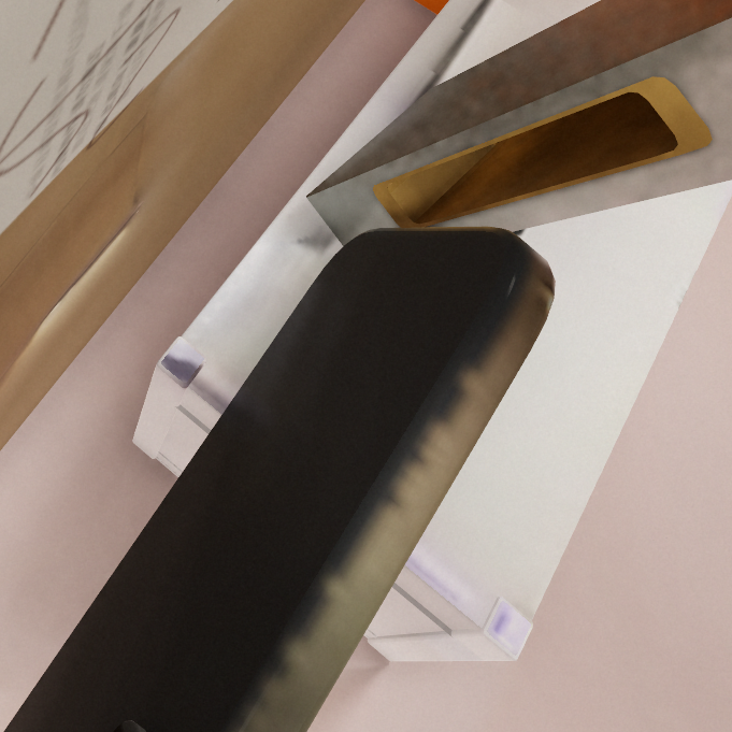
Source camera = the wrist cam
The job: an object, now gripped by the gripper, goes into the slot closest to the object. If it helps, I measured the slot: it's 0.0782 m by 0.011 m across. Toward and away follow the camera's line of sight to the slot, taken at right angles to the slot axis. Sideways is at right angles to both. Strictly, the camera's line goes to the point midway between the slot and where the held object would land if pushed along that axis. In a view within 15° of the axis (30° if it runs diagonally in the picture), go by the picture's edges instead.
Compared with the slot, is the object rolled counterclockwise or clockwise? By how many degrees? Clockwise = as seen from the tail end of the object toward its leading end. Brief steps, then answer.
Across its leading end, its midline runs from (427, 223) to (464, 254)
Matched to the slot, that would run from (427, 223) to (465, 254)
So it's rolled about 2° clockwise
So: Clockwise, 2°
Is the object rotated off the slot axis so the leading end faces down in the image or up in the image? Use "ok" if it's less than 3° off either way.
Up
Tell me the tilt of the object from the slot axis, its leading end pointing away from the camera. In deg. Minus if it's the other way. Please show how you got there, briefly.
If it were straight, the object would be seen about 60° from end-on
It's seen about 74° from end-on
Its tail end leans 74 - 60 = 14° away from the camera, so its leading end points toward the camera
So: -14
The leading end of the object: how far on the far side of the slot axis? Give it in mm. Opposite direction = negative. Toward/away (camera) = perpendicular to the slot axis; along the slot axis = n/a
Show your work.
Leading end at (446, 239), slot at (504, 170)
Gap along the axis ≈ 10.7 mm
Pushed straight in, it lands at (480, 205)
Its miss has a component of 42.3 px away from the camera
Scale that way ≈ 2.92 px/mm
Offset = 42.3 / 2.92 = 14.5 mm
So: 14.5
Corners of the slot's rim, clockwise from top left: (384, 185), (638, 88), (684, 148), (414, 226)
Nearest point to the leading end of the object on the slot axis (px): (469, 205)
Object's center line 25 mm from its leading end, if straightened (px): (359, 324)
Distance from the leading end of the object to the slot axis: 14.5 mm
